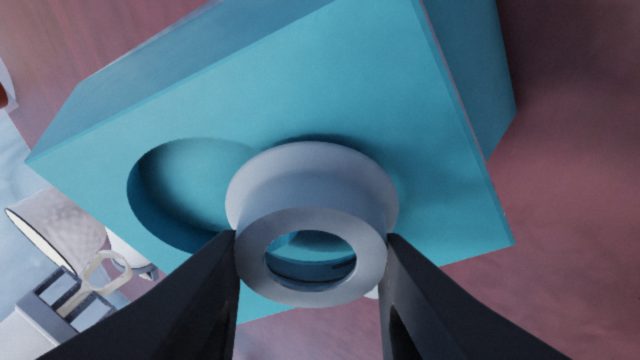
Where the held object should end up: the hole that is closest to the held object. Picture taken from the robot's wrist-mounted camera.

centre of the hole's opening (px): (217, 206)
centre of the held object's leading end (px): (312, 209)
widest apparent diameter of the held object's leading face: 172 px
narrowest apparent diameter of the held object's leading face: 124 px
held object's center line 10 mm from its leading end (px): (311, 243)
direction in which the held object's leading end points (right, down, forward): [0.01, -0.65, 0.76]
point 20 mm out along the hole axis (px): (201, 278)
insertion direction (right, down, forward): [0.01, -0.69, 0.72]
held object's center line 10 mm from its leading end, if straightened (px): (311, 245)
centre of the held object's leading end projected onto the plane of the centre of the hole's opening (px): (312, 199)

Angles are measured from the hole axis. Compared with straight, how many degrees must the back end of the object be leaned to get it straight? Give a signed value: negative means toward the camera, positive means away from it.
+3°

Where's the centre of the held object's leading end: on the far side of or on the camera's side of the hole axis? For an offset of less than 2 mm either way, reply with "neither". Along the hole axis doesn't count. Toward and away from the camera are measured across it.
camera's side

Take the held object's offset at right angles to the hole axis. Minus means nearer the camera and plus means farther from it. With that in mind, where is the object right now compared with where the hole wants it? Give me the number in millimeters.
-6.0 mm
